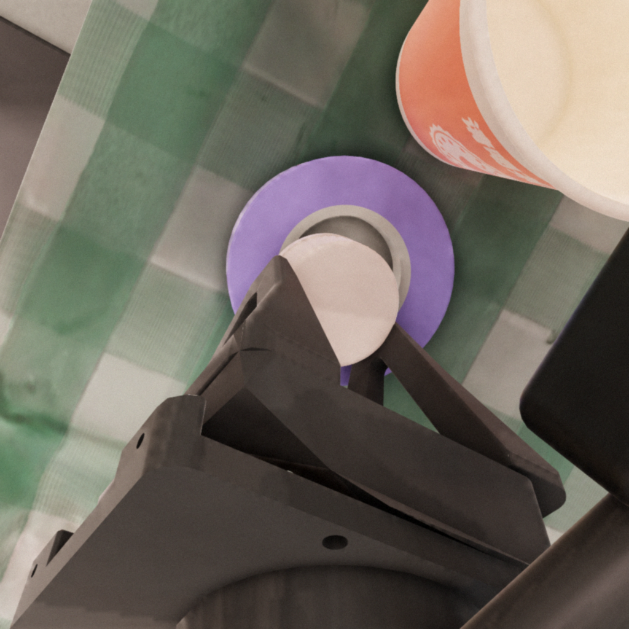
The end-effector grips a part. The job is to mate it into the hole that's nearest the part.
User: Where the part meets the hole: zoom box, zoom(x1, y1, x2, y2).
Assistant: zoom(110, 160, 380, 430)
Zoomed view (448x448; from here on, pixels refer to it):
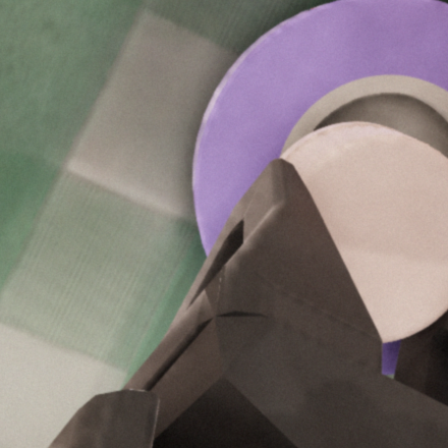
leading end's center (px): (352, 224)
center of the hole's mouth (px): (388, 190)
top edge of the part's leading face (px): (354, 121)
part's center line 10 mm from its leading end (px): (370, 235)
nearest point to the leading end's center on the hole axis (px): (404, 201)
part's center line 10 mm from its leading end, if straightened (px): (362, 233)
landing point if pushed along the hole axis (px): (339, 212)
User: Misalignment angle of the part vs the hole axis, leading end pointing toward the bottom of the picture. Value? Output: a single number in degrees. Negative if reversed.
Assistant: -2.2
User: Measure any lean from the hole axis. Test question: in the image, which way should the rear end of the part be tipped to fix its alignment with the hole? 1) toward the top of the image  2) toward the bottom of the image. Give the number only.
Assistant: 1
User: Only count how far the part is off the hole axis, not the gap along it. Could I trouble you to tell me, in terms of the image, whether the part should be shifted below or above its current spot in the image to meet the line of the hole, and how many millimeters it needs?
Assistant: Above, 4.1 mm
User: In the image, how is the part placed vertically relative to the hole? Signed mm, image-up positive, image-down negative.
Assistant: -4.1 mm
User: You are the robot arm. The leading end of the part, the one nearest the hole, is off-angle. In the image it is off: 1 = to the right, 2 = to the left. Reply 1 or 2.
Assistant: 2
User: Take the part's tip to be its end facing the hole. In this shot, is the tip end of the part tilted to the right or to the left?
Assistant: It's tilted to the left.
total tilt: 9.1°
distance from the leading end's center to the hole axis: 10.7 mm
